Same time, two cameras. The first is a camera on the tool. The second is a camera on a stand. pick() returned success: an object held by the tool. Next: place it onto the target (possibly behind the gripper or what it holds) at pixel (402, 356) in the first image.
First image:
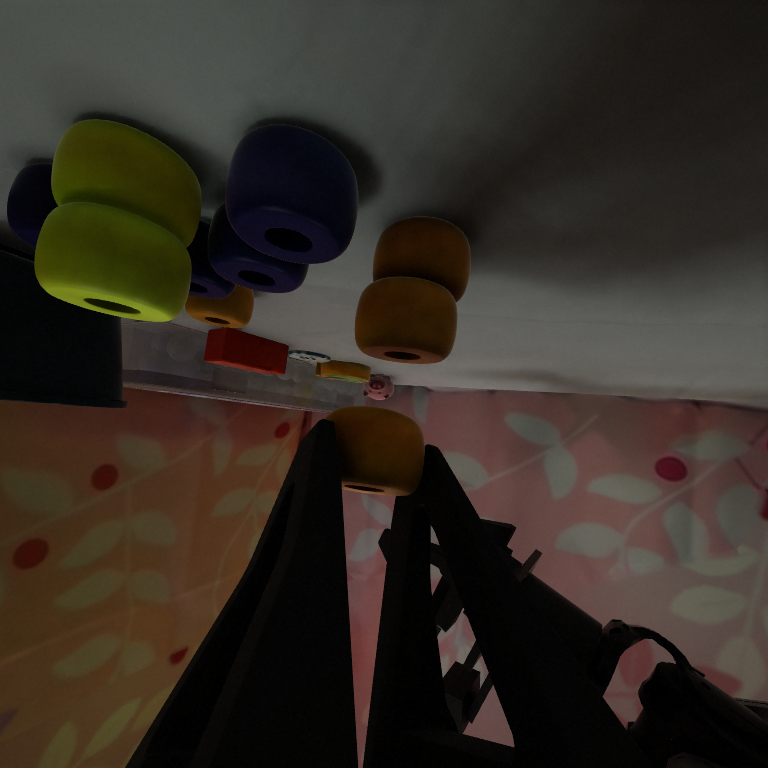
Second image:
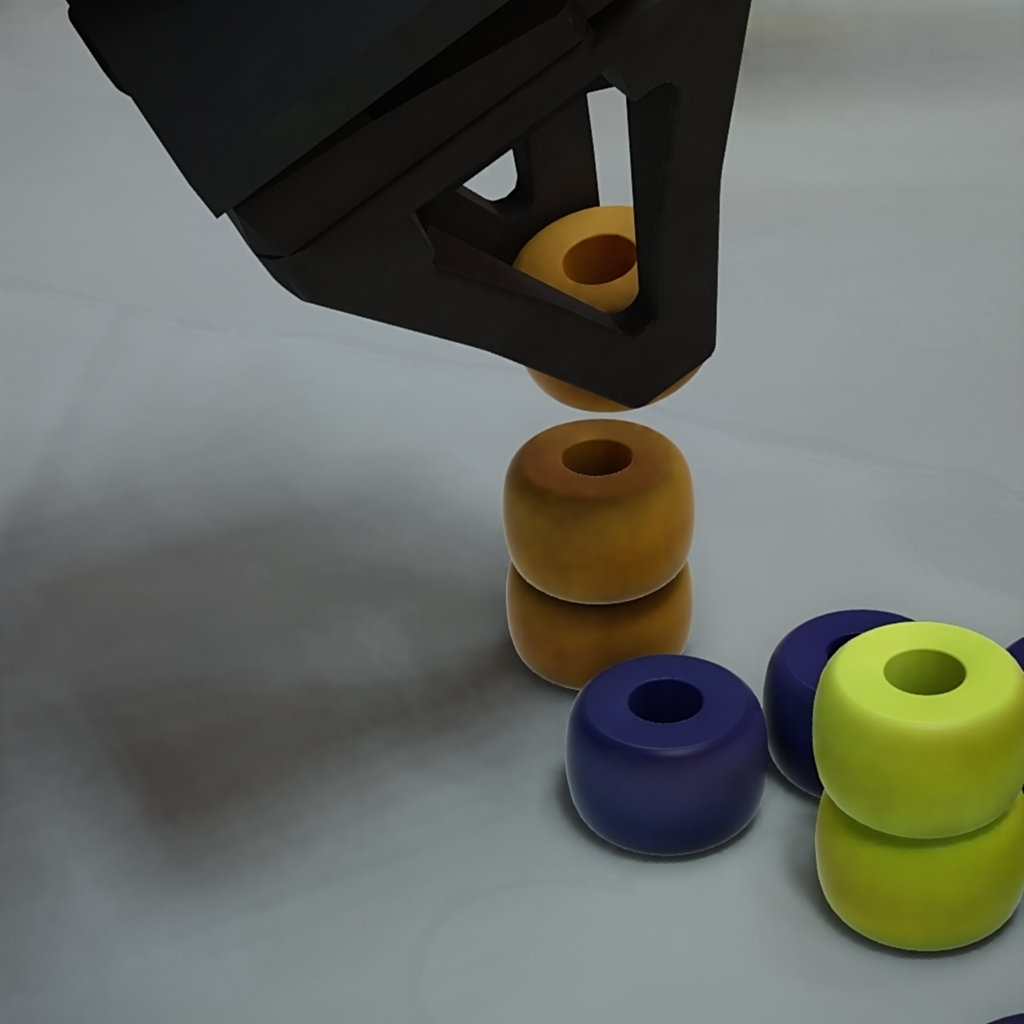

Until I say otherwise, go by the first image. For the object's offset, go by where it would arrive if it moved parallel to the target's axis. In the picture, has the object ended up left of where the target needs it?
Yes
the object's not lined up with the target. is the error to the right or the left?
to the left
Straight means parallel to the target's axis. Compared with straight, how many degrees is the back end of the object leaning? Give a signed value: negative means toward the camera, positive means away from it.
-16°
